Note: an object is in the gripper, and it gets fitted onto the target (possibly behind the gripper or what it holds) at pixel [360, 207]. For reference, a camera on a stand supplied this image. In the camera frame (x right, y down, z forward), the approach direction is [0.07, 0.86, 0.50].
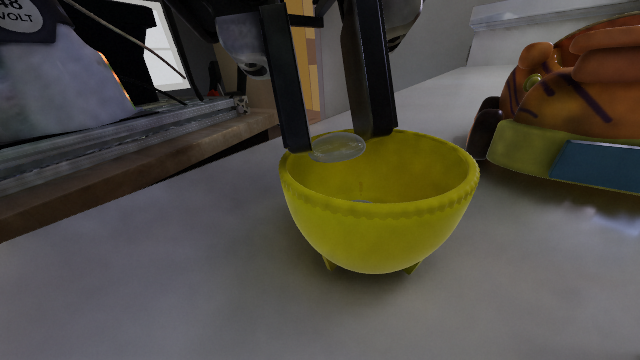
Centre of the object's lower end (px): (337, 156)
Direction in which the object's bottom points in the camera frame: [0.15, 0.93, 0.33]
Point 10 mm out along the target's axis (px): (360, 186)
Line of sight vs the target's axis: 52°
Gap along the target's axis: 24.0 mm
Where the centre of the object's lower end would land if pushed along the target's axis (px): (338, 213)

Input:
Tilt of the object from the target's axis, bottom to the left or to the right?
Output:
Right

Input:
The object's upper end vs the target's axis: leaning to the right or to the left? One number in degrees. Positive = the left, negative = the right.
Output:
6

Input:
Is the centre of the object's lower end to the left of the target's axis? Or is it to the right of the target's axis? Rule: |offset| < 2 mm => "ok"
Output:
Left

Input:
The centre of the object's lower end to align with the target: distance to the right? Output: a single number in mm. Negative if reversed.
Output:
8.4

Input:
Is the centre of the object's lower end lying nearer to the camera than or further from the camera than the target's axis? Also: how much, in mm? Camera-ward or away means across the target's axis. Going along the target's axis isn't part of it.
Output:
3.9 mm nearer

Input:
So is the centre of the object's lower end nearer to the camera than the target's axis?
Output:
Yes

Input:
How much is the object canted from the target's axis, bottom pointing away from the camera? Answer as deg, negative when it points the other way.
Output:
-10

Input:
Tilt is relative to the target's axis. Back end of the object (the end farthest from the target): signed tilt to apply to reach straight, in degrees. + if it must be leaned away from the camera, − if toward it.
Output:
-10°
